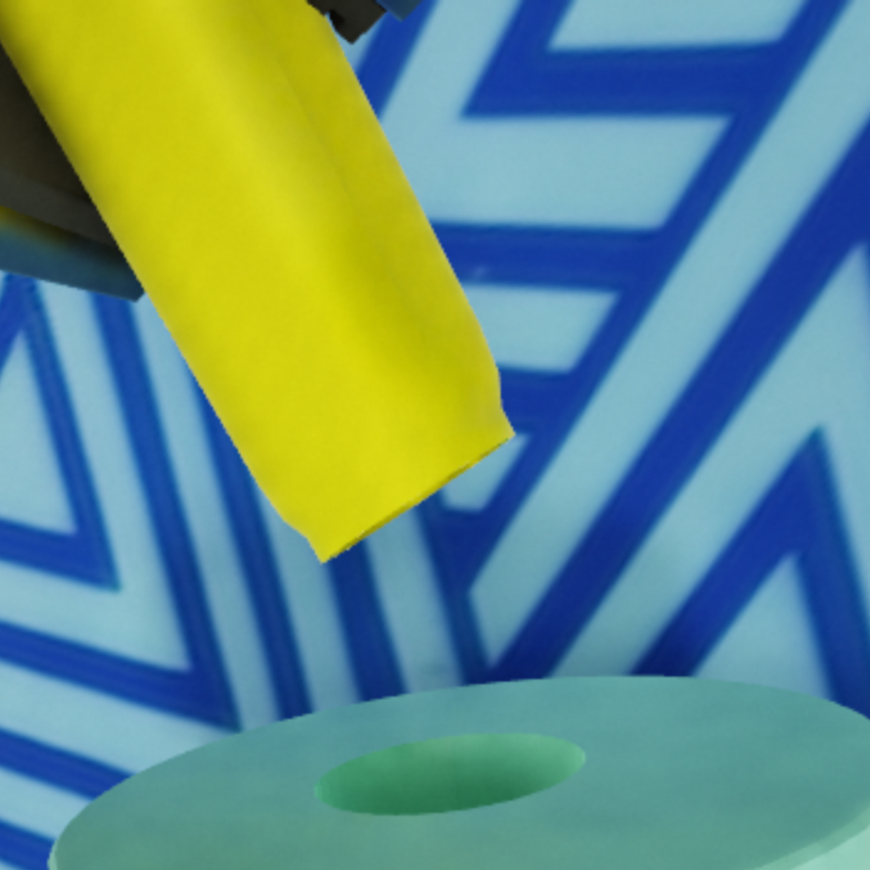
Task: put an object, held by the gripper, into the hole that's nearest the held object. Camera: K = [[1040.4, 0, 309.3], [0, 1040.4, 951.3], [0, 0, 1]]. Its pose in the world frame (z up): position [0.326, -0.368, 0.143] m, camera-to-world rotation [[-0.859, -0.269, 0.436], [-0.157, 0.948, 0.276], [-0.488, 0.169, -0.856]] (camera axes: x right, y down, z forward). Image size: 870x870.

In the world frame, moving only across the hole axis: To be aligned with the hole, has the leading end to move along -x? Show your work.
Move right ≈ 0.2 mm, along [-0.88, -0.29, -0.37]
Move farther from the camera ≈ 1.9 mm, along [0.43, -0.17, -0.88]
x: 0.2 × -0.88 + 1.9 × 0.43 = 0.6 mm
=> no

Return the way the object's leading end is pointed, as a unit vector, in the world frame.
[-0.55, 0.76, -0.35]

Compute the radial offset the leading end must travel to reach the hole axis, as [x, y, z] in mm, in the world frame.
[0.6, -0.4, -1.8]

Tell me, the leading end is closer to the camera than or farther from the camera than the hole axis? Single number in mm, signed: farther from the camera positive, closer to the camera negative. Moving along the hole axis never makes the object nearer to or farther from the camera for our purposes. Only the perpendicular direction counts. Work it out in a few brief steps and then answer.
Leading end at (415, 501), hole at (446, 770)
Gap along the axis ≈ 23.5 mm
Pushed straight in, it lands at (444, 776)
Its miss has a component of 5.7 px closer to the camera
Scale that way ≈ 3.0 px/mm
Offset = 5.7 / 3.0 = 1.9 mm
=> -1.9

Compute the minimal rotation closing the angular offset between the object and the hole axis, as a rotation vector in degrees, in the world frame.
[7, -5, -22]

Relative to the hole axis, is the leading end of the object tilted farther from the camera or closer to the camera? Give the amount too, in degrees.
closer, 4°

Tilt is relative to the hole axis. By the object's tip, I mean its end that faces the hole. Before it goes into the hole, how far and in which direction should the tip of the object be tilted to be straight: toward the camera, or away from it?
4° away from the camera

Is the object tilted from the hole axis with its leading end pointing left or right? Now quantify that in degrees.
right, 23°

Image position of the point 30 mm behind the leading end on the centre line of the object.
(216, 131)

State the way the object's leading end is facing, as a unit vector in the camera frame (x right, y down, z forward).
[0.53, 0.81, 0.26]

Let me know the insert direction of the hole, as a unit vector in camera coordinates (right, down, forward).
[0.16, 0.90, 0.41]

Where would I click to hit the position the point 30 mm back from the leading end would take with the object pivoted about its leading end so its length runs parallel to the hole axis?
(367, 44)
